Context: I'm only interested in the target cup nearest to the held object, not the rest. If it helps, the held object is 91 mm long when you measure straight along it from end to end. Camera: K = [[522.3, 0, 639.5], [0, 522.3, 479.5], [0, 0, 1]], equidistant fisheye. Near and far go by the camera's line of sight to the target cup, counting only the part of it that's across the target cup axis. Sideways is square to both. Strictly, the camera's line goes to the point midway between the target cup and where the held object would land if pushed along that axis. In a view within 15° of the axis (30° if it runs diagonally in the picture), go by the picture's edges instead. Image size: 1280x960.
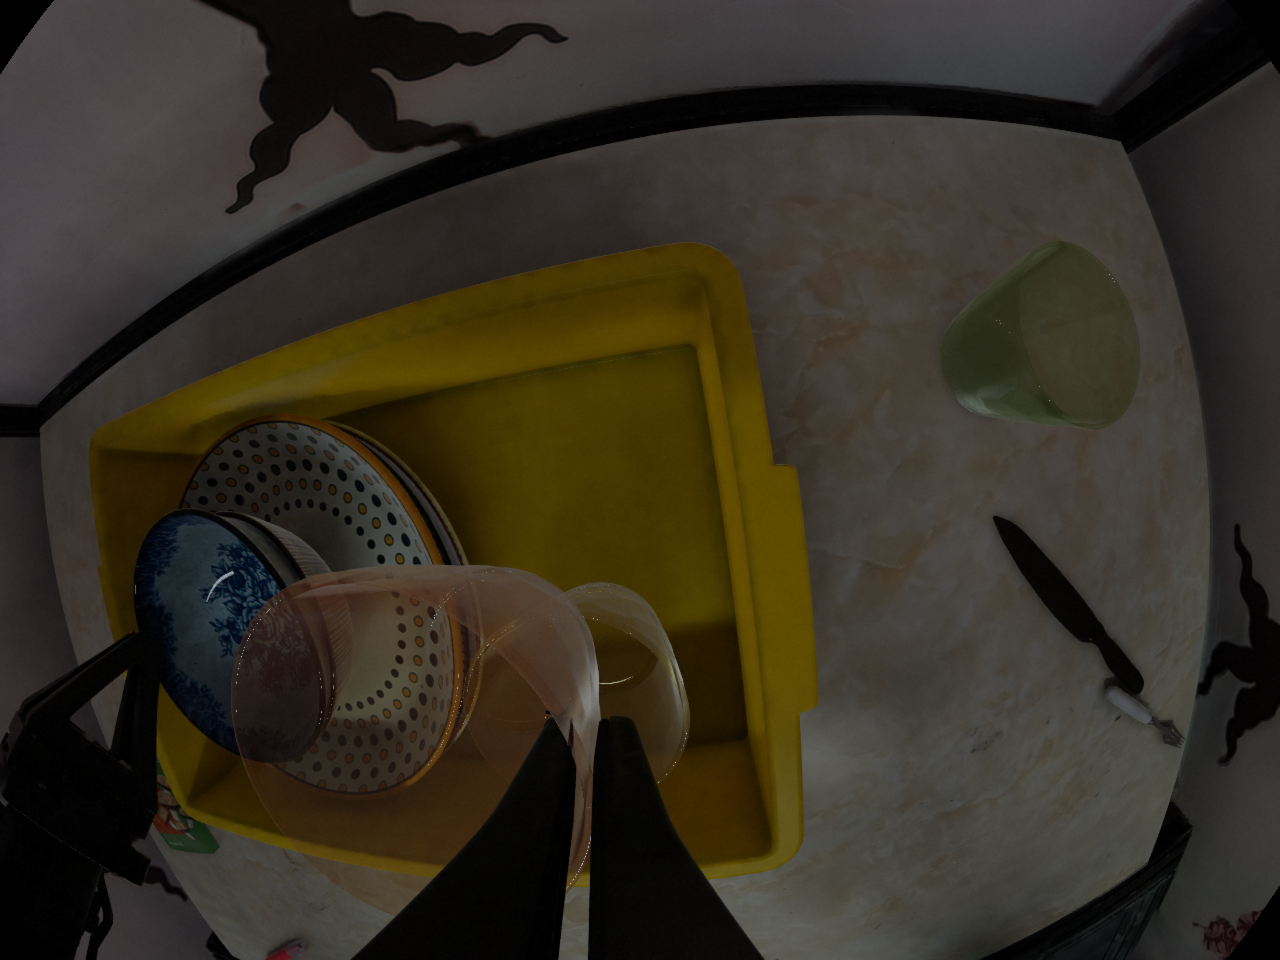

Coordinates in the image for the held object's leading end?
(508, 653)
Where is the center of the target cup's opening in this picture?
(572, 719)
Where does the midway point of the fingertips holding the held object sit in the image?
(582, 743)
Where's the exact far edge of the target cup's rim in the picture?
(527, 790)
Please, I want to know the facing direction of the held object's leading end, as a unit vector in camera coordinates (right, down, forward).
[0.04, 0.02, 1.00]
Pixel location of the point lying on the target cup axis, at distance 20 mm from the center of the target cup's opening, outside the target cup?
(561, 747)
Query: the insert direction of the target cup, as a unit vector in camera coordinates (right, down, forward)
[0.06, -0.04, 1.00]
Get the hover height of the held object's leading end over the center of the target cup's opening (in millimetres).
2.4
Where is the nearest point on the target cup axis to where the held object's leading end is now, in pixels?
(571, 723)
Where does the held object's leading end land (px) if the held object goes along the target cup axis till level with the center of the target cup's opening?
(510, 651)
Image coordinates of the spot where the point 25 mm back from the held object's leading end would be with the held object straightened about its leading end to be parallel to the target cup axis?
(484, 681)
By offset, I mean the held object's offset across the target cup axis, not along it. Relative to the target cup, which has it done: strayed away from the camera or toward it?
toward
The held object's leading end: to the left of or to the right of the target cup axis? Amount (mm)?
31.3 mm left
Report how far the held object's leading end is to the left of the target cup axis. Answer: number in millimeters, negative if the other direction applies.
31.3
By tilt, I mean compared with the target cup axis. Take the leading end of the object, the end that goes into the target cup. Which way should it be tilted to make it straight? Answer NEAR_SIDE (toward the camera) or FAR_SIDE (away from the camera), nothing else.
NEAR_SIDE
